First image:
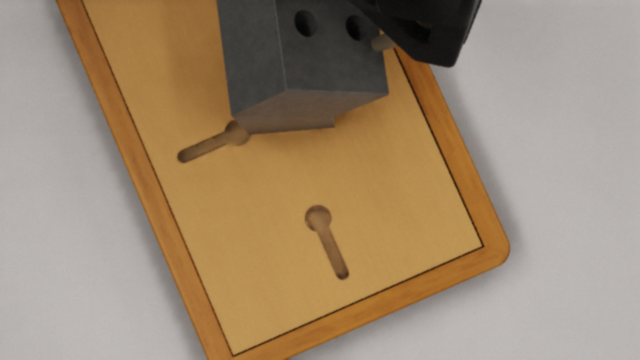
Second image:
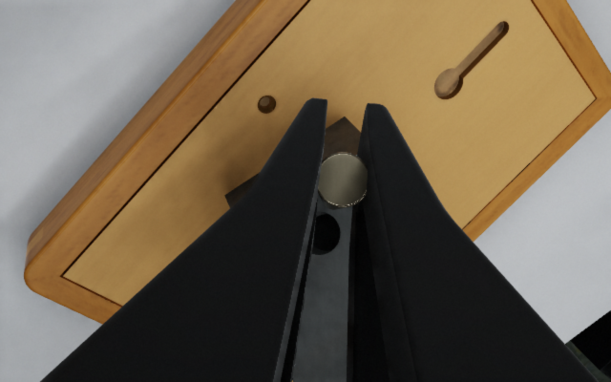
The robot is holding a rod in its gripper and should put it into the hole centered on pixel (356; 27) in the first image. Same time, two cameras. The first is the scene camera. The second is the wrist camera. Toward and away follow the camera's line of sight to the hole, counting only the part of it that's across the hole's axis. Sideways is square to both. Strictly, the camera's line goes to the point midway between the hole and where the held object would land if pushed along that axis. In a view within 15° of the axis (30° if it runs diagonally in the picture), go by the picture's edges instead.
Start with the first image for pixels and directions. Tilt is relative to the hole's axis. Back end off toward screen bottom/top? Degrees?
Toward screen bottom, 3°
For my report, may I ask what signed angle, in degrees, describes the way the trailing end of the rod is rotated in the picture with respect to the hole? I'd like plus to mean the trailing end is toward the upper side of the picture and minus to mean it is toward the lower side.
-3°
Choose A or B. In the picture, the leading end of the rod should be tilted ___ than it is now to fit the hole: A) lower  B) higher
A
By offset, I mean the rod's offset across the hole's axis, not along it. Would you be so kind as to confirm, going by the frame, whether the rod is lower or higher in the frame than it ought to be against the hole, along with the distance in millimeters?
Lower, 7.9 mm
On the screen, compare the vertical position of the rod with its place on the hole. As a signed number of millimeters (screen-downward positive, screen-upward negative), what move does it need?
-7.9 mm
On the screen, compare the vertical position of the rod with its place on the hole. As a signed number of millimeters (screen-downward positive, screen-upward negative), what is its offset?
+7.9 mm
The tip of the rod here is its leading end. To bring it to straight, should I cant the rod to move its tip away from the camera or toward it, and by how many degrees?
Tip toward the camera, 4°
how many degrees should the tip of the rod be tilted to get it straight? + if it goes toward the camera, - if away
+4°
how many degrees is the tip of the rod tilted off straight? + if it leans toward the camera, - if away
-4°
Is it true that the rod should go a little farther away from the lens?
No
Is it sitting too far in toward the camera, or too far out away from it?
Too far out away from it
